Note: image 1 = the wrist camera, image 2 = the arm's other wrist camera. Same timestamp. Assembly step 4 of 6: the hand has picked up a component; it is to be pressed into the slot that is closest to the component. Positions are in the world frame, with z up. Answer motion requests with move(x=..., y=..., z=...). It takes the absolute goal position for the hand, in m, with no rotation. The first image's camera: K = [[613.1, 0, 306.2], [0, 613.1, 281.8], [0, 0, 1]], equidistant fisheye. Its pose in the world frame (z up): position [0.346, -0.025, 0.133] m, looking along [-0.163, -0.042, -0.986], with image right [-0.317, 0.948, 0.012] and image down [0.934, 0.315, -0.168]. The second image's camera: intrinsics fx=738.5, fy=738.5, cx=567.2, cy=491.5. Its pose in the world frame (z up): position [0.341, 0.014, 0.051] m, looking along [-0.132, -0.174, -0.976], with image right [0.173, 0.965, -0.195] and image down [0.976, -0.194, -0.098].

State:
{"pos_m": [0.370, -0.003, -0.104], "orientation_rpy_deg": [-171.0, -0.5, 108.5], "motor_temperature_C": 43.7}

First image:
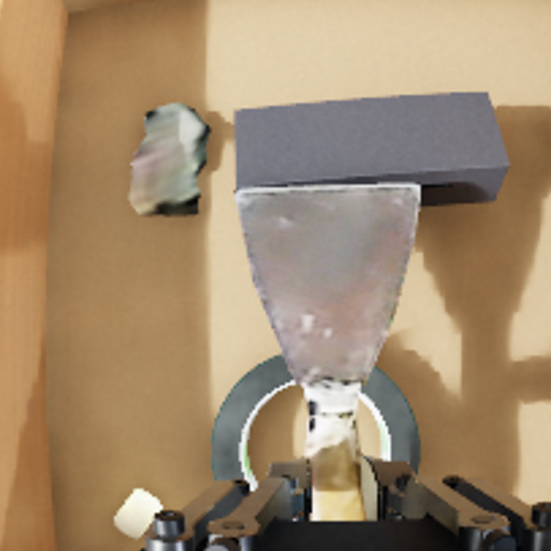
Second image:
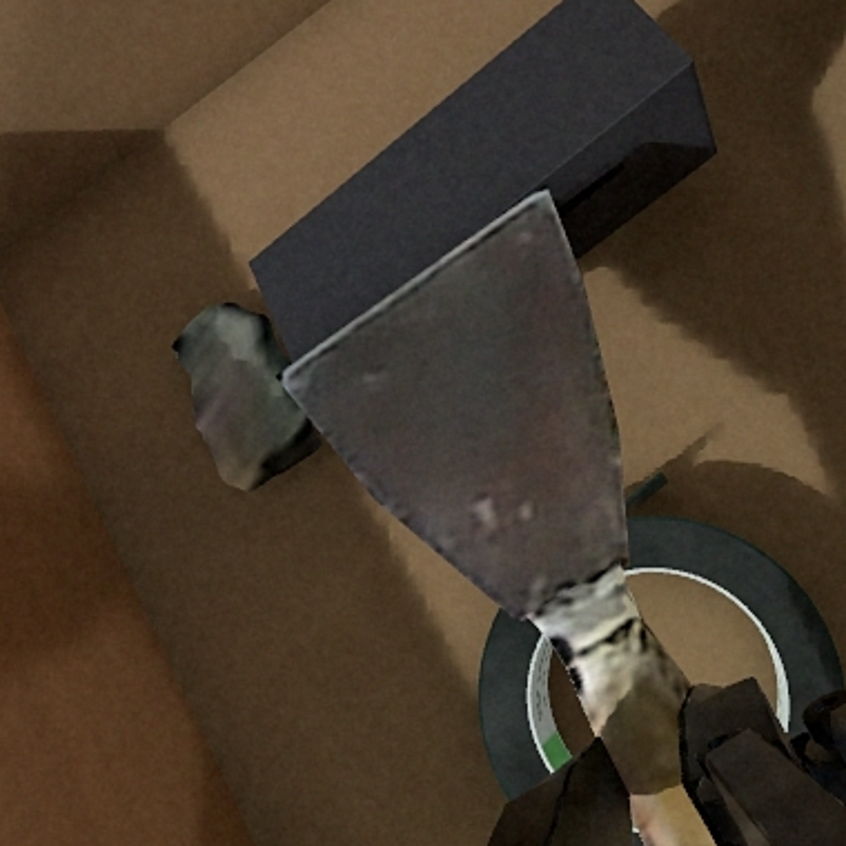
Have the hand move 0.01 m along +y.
move(x=0.370, y=0.007, z=-0.104)

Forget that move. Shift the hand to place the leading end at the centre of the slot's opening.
move(x=0.358, y=0.013, z=-0.129)

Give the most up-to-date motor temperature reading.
43.7 C
